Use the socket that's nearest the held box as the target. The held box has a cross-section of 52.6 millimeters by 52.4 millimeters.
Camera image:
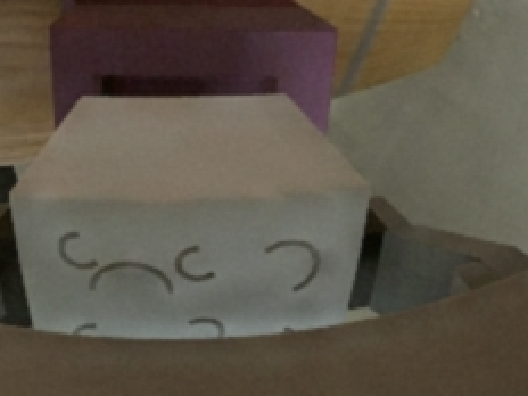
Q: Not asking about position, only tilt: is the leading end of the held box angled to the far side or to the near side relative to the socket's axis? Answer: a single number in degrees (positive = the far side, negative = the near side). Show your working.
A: If it were straight, the held box would be seen about 33° from end-on
It's seen about 28° from end-on
Its back end leans 33 - 28 = 5° to the near side, so its leading end points to the far side
So: 5
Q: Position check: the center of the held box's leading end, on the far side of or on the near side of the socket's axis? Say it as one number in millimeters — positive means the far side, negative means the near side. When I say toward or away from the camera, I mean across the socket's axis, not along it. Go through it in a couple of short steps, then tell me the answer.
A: Leading end at [184, 189], socket at [184, 158]
Gap along the axis ≈ 24.4 mm
Pushed straight in, it lands at [182, 147]
Its miss has a component of 11.4 px to the near side
Scale that way ≈ 2.73 px/mm
Offset = 11.4 / 2.73 = 4.2 mm
So: -4.2
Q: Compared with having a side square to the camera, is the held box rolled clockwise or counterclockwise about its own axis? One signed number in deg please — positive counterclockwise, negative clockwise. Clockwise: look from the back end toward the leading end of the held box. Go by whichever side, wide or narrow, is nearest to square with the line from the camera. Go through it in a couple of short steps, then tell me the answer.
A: Across its leading end, its midline runs from [86, 187] to [281, 184]
Square to the camera, that would run from [86, 190] to [281, 181]
So it's rolled about 2° clockwise
So: -2
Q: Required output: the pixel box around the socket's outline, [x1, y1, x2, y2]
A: [93, 74, 277, 224]
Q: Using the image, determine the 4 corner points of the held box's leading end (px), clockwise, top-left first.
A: [80, 95], [287, 92], [274, 261], [93, 263]
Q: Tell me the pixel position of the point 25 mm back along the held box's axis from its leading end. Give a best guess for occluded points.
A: [186, 240]
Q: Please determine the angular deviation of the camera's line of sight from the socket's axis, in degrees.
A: 29
